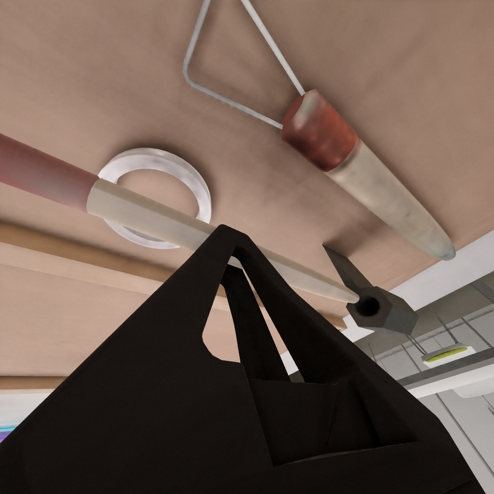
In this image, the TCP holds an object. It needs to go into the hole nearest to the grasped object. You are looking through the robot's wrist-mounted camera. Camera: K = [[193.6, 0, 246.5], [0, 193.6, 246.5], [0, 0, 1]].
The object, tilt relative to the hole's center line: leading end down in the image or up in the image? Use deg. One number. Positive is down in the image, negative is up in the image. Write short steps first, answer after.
Leading end at [355, 299]
50 mm back along its center line: [302, 278]
If it were straight, that would be at [306, 280]
The difference has a component of 1.1 px up in the image
At about 1.8 px/mm, that's 1.1 / 1.8 = 0.6 mm
Its back end leans asin(0.6 / 50) = 1° that way, so its leading end points down in the image
Answer: 1

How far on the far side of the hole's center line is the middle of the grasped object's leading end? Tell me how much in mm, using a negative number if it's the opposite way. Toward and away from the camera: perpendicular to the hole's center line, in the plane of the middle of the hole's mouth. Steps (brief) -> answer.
Leading end at [355, 299], hole at [367, 306]
Gap along the axis ≈ 2.9 mm
Pushed straight in, it lands at [357, 299]
Its miss has a component of 11.1 px farther from the camera
Scale that way ≈ 1.59 px/mm
Offset = 11.1 / 1.59 = 7.0 mm
Answer: 7.0

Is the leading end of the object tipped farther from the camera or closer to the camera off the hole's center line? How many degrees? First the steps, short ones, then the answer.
Leading end at [355, 299]
50 mm back along its center line: [302, 278]
If it were straight, that would be at [306, 280]
The difference has a component of 4.1 px farther from the camera
At about 1.4 px/mm, that's 4.1 / 1.4 = 2.9 mm
Its back end leans asin(2.9 / 50) = 3° that way, so its leading end points closer to the camera
Answer: closer, 3°

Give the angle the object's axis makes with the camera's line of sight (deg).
33°

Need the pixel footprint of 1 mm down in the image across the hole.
1.5
